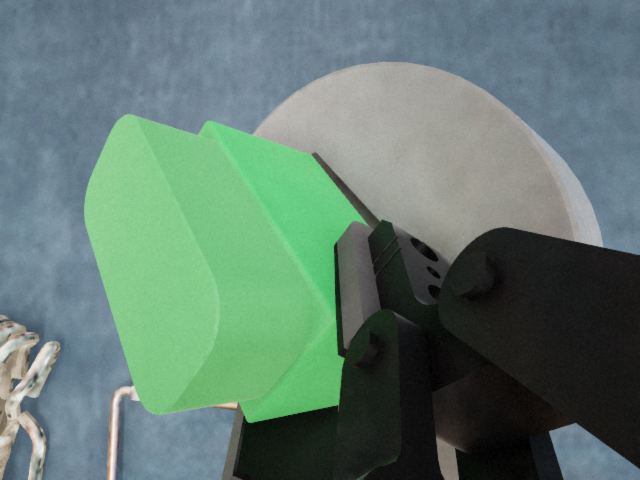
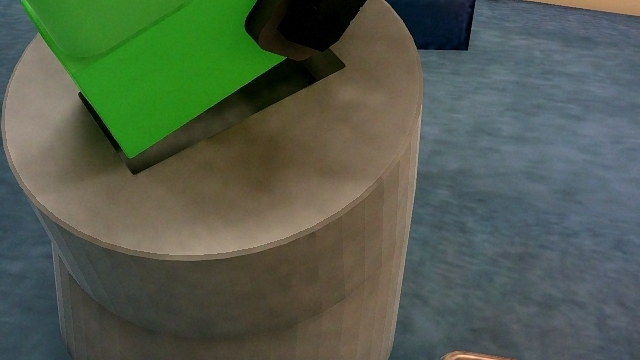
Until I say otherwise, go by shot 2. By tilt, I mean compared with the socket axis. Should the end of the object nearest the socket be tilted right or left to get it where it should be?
left
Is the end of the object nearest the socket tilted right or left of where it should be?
right
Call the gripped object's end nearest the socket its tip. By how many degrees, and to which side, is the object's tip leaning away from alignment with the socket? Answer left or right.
8 degrees, right
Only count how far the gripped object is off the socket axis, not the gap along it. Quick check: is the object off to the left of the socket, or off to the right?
It's off to the left.
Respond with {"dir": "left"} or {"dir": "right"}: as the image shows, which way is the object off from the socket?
{"dir": "left"}
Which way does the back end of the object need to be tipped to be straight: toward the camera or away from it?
The back end needs to be tipped away from the camera.
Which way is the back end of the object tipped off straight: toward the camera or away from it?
The back end is tipped toward the camera.
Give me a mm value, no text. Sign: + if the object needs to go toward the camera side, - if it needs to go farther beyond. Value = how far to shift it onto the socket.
1.2
